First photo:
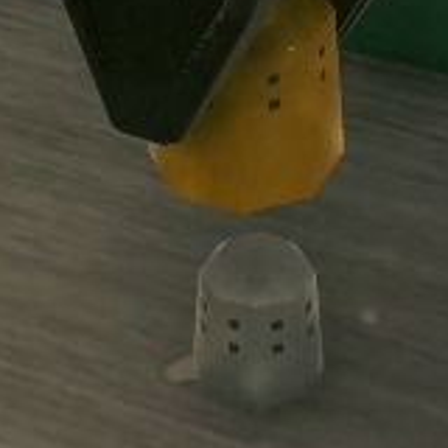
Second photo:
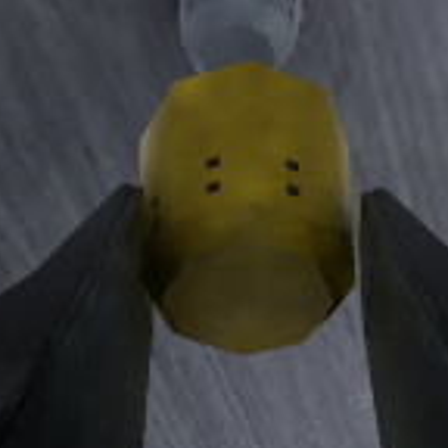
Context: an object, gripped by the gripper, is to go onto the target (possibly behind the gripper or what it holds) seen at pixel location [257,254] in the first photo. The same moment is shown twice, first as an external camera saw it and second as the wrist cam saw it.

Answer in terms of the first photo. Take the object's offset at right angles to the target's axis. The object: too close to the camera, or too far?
Too close

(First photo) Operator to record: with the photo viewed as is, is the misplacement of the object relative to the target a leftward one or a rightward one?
Leftward

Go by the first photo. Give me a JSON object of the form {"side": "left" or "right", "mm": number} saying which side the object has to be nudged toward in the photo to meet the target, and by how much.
{"side": "right", "mm": 1.4}
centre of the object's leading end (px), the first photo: (246, 153)
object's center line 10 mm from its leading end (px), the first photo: (244, 96)
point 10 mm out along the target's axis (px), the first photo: (256, 197)
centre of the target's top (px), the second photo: (236, 55)
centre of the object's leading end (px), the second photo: (244, 142)
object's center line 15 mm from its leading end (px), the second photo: (246, 222)
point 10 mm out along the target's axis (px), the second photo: (232, 100)
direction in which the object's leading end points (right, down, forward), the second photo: [-0.05, -0.56, 0.83]
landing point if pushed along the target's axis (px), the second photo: (249, 56)
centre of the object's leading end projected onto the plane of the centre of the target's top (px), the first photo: (247, 259)

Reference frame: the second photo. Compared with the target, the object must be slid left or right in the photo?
Left

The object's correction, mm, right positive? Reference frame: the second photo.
-1.9 mm
